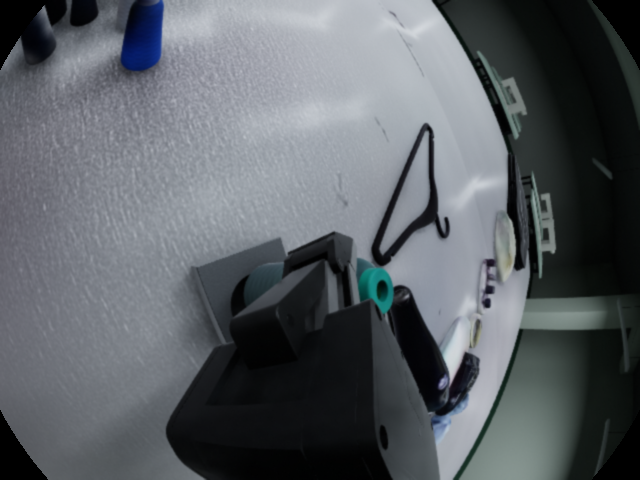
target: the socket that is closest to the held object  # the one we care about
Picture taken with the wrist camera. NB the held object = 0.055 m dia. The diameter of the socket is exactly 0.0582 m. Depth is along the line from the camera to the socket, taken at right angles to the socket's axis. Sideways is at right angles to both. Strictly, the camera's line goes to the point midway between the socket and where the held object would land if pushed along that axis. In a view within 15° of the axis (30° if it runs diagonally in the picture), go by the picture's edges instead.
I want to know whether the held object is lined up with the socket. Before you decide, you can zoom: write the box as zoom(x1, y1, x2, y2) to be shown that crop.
zoom(190, 130, 460, 400)
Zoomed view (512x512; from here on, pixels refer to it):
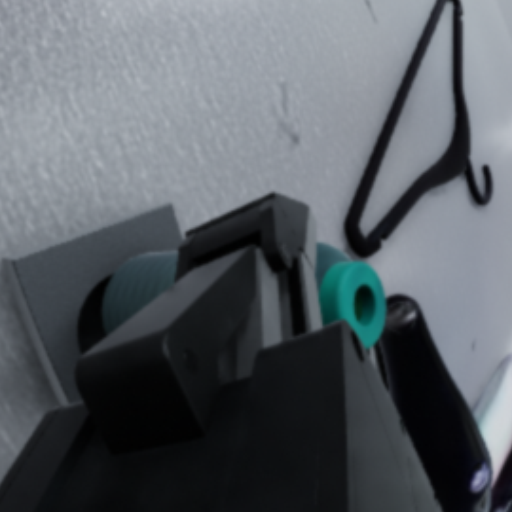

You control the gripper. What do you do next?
Tilt the held object's back end 7.8° toward the bottom of the picture and 6.1° nearer to the camera, pivoting on its leading end. Shift the held object 10 mm toward the bottom of the picture and 2 mm nearer to the camera. Then push it straight in.

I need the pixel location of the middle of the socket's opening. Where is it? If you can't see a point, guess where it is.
[135, 329]

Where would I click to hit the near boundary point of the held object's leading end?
[102, 295]

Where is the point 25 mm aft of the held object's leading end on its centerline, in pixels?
[185, 312]

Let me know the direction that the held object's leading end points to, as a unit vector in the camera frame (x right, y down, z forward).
[-0.69, 0.18, 0.70]

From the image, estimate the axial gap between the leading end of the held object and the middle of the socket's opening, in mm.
10

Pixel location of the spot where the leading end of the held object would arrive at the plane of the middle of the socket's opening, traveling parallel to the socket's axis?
[144, 310]
